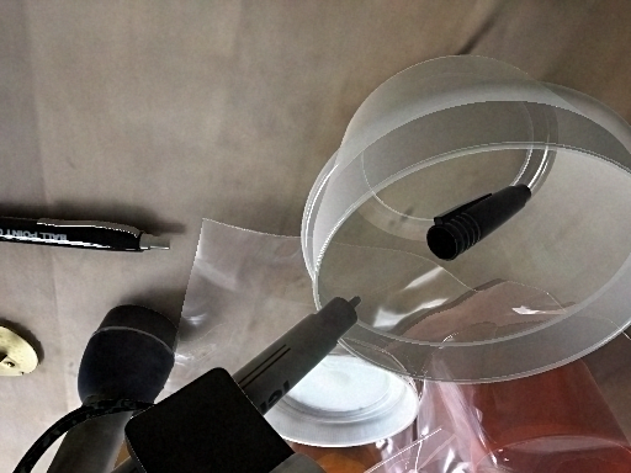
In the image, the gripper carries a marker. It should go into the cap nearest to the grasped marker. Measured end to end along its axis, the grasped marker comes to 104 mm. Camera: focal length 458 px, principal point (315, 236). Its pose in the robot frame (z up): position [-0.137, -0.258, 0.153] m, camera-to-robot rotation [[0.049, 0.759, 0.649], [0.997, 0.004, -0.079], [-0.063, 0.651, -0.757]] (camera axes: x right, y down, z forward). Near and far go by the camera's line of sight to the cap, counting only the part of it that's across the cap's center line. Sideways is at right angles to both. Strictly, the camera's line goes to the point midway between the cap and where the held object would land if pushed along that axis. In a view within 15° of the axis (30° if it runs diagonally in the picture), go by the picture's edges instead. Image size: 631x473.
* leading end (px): (359, 297)
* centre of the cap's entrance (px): (441, 243)
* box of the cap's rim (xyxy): [427, 227, 456, 259]
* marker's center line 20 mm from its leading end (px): (312, 338)
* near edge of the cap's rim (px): (452, 236)
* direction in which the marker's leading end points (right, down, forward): [0.65, -0.43, 0.62]
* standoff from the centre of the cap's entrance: 35.7 mm
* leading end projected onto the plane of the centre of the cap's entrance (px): (436, 249)
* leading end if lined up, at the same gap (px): (363, 292)

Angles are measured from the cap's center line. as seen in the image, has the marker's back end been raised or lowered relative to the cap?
it's been lowered.

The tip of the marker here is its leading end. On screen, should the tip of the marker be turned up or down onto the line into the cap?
down

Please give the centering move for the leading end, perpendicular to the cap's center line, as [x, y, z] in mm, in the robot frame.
[-3.1, 1.1, 0.6]

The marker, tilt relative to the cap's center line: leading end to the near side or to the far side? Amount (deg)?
4° to the far side

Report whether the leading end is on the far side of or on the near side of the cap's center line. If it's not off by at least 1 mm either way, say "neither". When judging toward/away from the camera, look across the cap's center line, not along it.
far side

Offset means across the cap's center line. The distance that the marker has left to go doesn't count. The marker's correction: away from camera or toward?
Toward the camera.

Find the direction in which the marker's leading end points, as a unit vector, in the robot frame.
[0.11, 0.60, -0.79]
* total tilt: 8°
